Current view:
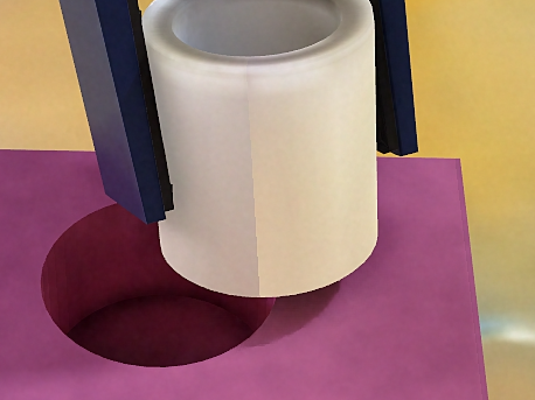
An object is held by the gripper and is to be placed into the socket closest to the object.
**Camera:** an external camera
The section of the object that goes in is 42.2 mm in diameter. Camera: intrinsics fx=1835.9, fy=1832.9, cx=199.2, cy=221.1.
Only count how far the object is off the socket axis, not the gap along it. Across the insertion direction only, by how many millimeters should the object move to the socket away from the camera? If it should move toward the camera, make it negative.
-6.4 mm
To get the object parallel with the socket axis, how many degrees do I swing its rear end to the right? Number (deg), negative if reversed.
+4
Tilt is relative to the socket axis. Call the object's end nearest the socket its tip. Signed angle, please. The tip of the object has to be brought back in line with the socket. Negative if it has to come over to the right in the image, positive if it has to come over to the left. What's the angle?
4°
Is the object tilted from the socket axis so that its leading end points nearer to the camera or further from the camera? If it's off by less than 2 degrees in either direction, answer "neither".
Nearer
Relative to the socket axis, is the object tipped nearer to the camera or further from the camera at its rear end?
Further
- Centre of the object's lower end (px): [268, 239]
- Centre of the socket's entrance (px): [159, 278]
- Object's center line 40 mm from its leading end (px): [258, 54]
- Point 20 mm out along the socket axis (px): [158, 203]
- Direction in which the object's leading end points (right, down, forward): [0.07, 0.85, 0.52]
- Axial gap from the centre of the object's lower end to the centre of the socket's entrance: 4.8 mm
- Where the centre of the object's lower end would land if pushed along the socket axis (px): [268, 256]
